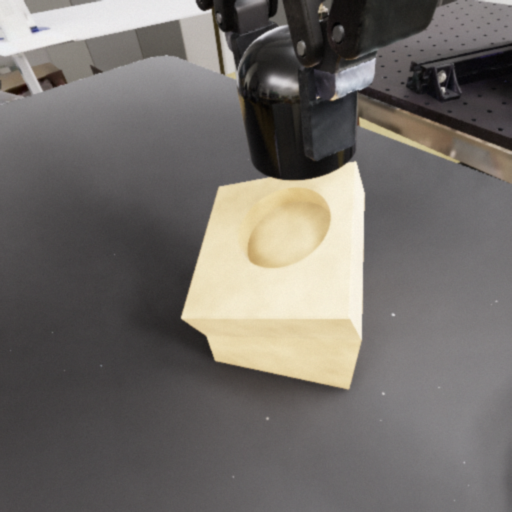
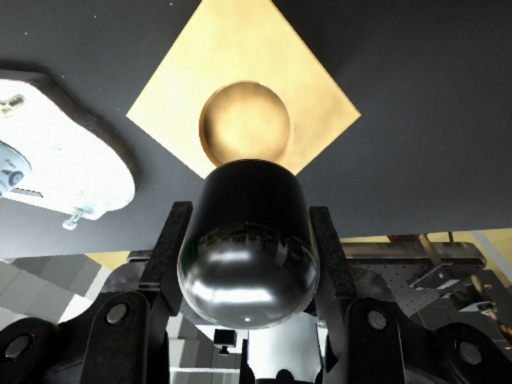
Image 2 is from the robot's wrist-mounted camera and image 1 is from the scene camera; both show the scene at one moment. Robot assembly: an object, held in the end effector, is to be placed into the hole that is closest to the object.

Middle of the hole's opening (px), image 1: [282, 225]
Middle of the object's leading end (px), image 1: [302, 148]
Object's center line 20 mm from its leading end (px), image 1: [298, 110]
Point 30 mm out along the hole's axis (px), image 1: [261, 190]
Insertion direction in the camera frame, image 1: [0.40, 0.52, 0.76]
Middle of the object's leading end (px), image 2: [251, 204]
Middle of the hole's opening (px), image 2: [246, 133]
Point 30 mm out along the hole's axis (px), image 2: [243, 144]
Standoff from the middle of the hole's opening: 30.8 mm
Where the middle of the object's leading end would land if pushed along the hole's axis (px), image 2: [252, 181]
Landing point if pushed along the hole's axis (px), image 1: [318, 188]
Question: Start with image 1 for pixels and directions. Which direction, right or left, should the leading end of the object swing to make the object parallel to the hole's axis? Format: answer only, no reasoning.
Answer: Right
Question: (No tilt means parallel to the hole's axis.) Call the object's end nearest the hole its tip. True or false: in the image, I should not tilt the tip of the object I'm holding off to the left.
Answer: True
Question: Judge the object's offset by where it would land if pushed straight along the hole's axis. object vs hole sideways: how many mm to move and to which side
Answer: 27.5 mm, left
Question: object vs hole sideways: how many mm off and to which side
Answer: 27.5 mm, right
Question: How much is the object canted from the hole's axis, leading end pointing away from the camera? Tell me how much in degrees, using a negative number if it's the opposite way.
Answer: -4
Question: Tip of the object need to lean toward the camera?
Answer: No
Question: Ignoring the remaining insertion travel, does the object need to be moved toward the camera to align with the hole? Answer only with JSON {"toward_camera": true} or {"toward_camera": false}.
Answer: {"toward_camera": true}
